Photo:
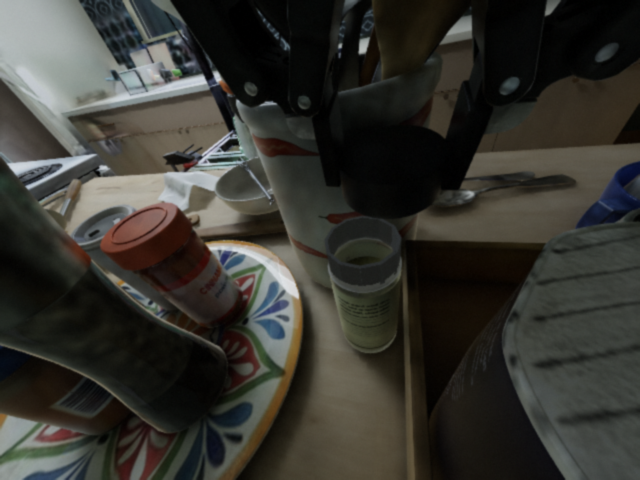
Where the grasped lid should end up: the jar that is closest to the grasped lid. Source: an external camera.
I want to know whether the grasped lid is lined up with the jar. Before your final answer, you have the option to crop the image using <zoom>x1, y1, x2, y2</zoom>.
<zoom>270, 80, 520, 330</zoom>
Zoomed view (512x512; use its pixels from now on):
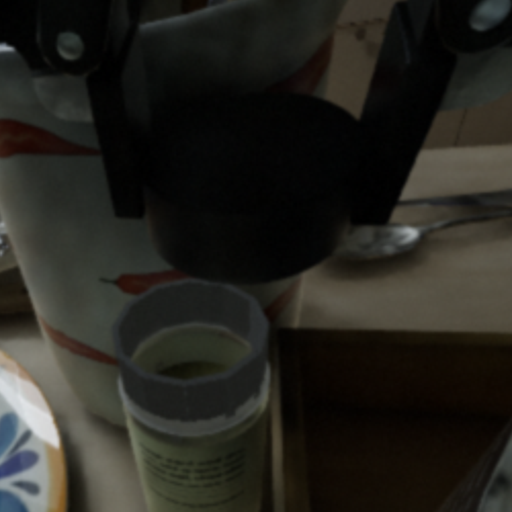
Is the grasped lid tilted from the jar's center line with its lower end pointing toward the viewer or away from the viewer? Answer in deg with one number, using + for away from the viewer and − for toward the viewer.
8
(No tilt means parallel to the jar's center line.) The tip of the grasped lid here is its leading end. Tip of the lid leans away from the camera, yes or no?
Yes
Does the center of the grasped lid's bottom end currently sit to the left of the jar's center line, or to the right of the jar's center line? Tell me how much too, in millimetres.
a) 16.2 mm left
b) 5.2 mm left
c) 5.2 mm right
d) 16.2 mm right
d
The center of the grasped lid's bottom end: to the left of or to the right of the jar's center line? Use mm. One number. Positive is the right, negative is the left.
16.2
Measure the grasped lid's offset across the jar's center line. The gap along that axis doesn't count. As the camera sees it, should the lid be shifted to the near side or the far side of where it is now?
the near side
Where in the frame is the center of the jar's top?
[186, 324]
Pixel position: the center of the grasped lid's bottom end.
[244, 215]
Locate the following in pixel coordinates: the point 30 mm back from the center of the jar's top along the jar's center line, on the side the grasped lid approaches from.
[178, 235]
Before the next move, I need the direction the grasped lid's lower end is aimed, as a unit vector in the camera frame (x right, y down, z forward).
[0.20, 0.62, 0.76]
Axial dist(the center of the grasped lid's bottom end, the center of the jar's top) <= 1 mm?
no
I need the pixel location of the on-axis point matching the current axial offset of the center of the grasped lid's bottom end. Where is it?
[179, 245]
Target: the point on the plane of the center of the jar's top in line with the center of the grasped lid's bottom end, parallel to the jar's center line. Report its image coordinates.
[243, 295]
